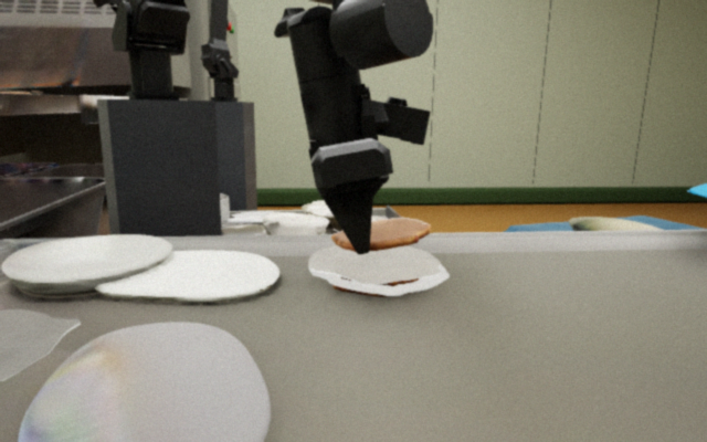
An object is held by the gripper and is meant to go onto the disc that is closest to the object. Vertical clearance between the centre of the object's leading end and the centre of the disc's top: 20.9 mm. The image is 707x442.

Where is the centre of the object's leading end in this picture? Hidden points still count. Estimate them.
(380,237)
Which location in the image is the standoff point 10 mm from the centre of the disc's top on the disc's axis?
(374,249)
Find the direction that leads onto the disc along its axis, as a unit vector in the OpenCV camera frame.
[-0.01, 0.97, 0.23]
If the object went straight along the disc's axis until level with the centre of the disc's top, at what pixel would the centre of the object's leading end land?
(380,257)
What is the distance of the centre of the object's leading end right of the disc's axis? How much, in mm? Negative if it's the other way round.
5
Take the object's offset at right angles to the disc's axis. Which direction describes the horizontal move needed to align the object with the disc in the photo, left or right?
Left
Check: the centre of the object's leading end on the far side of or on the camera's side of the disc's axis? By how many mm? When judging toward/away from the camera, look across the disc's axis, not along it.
Hard to tell from this view: probably between 0 mm and 16 mm to the far side. A closer look or another angle would help.
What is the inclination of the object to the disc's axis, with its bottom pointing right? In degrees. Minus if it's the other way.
10
